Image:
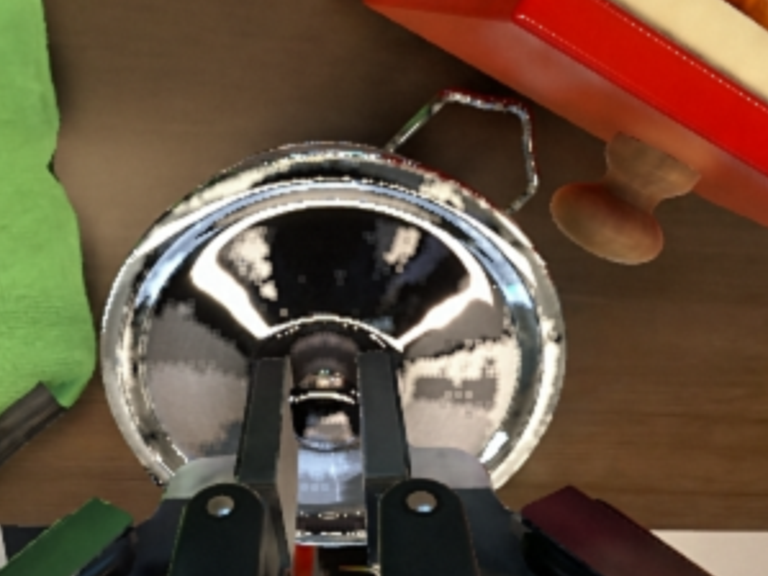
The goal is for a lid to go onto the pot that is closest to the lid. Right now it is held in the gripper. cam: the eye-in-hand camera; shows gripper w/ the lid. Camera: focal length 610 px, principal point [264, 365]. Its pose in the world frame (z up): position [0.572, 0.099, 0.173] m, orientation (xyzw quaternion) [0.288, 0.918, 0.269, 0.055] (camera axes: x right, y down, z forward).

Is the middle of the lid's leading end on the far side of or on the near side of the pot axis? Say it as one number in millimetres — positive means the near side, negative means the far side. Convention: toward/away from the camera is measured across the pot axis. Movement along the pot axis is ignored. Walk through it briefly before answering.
Leading end at [324, 382], pot at [316, 335]
Gap along the axis ≈ 31.4 mm
Pushed straight on, it lands at [308, 316]
Its miss has a component of 20.2 px to the near side
Scale that way ≈ 3.31 px/mm
Offset = 20.2 / 3.31 = 6.1 mm
So: 6.1
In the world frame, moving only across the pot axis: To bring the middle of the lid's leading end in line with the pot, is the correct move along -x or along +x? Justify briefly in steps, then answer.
Move right ≈ 0.8 mm, along [-0.95, 0.33, 0.00]
Move to the far side ≈ 6.1 mm, along [0.33, 0.95, 0.00]
x: 0.8 × -0.95 + 6.1 × 0.33 = 1.3 mm
So: +x
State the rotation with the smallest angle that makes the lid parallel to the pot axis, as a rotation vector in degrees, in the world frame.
[-4, -7, 0]
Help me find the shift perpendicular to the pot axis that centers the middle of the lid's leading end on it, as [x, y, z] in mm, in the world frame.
[1.2, 6.0, 0.0]
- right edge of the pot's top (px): [503, 287]
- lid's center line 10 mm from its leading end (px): [325, 409]
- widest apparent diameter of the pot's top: 375 px
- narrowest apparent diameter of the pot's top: 328 px
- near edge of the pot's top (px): [269, 149]
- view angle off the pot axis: 30°
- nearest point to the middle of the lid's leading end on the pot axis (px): [334, 403]
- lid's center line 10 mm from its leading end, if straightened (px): [331, 409]
